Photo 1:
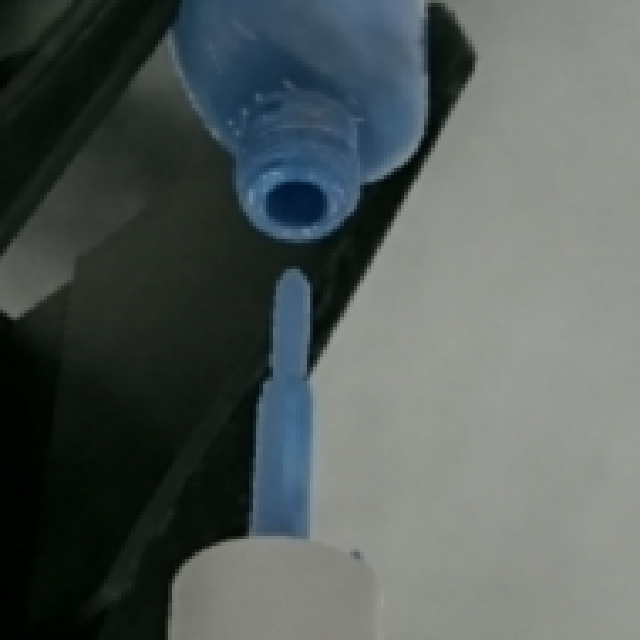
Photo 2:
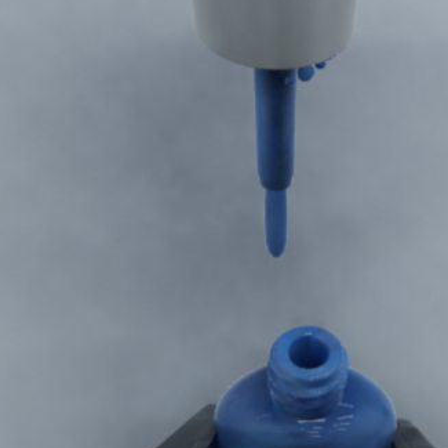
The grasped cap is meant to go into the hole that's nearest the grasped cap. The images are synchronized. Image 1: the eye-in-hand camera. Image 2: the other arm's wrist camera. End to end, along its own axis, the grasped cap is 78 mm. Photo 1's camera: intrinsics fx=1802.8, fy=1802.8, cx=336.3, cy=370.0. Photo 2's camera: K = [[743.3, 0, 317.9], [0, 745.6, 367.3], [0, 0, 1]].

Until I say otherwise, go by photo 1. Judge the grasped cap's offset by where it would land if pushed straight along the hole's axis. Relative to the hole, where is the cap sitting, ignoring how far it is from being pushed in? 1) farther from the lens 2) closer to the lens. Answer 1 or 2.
2
